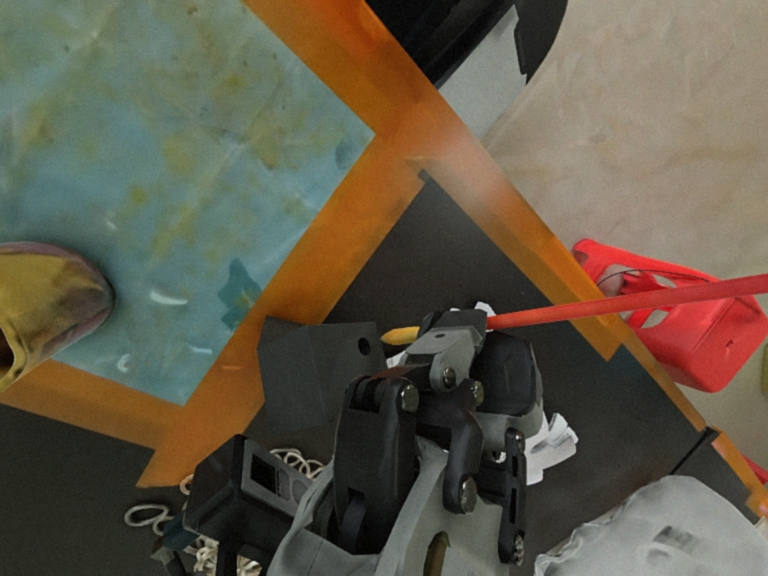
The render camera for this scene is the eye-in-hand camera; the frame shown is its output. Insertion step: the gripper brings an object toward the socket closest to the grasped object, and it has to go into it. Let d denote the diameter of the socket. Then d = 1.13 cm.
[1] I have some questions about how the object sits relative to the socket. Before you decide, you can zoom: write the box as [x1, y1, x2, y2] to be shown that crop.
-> [330, 290, 430, 390]
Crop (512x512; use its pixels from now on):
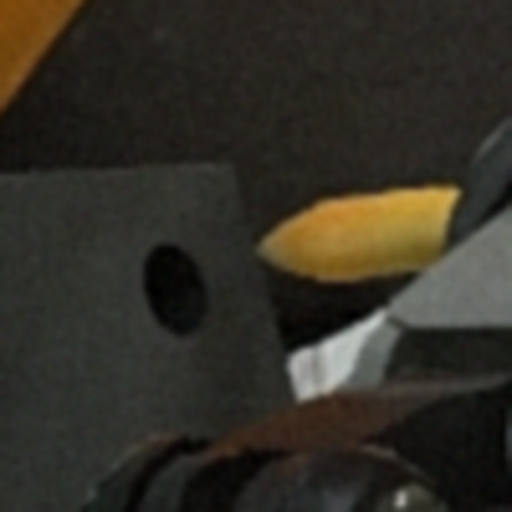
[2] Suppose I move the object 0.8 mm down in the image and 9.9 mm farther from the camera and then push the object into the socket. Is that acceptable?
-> Not yet. That move goes the wrong way. Tilt the object's back end 10° up in the image and 3° farther from the camera, pivoting on its leading end. Shift the object 0.8 mm down in the image and 9.9 mm closer to the camera. Then guide it straight in.
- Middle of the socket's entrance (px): (176, 290)
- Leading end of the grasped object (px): (257, 251)
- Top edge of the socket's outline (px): (159, 244)
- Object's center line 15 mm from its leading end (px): (358, 237)
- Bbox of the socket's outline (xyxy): [142, 243, 207, 337]
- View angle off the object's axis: 53°
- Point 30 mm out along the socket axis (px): (380, 212)
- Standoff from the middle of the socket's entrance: 5.9 mm
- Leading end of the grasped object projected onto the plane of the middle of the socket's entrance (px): (220, 265)
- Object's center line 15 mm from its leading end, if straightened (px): (355, 214)
